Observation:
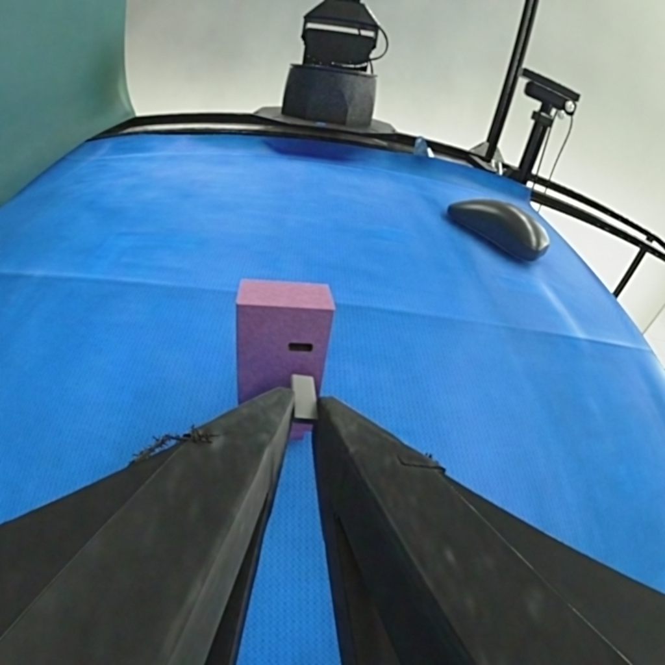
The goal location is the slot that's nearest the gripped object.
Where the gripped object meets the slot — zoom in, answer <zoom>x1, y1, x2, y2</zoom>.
<zoom>220, 320, 360, 460</zoom>
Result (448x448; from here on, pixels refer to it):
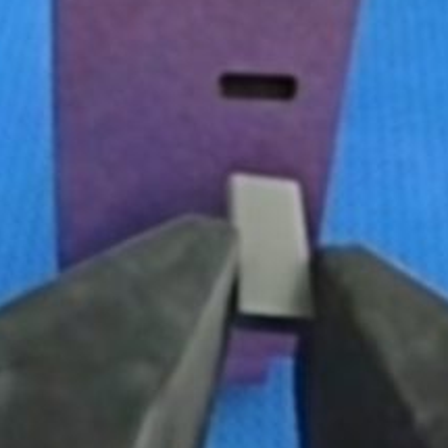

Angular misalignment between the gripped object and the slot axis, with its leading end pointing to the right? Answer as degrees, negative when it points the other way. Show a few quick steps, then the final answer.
Leading end at [261, 187]
10 mm back along its center line: [271, 288]
If it were straight, that would be at [273, 290]
The difference has a component of 2.3 px to the left
At about 16.16 px/mm, that's 2.3 / 16.16 = 0.1 mm
Its tail end leans asin(0.1 / 10) = 1° that way, so its leading end points to the right
Answer: +1

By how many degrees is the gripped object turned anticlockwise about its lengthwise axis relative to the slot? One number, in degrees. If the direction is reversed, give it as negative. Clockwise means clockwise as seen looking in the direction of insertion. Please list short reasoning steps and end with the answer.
Across its leading end, its midline runs from [226, 182] to [297, 191]
Matched to the slot, that would run from [225, 185] to [297, 188]
So it's rolled about 6° clockwise
Answer: -6

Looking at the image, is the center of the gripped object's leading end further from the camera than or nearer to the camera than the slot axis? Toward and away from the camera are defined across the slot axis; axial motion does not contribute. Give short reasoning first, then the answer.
Leading end at [261, 187], slot at [258, 86]
Gap along the axis ≈ 7.7 mm
Pushed straight in, it lands at [254, 120]
Its miss has a component of 33.0 px further from the camera
Scale that way ≈ 10.96 px/mm
Offset = 33.0 / 10.96 = 3.0 mm
Answer: further

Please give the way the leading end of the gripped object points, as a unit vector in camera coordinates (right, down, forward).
[-0.13, -0.52, 0.85]

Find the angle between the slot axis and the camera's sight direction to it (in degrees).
35

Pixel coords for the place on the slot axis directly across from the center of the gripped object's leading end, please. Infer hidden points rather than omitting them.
[265, 152]
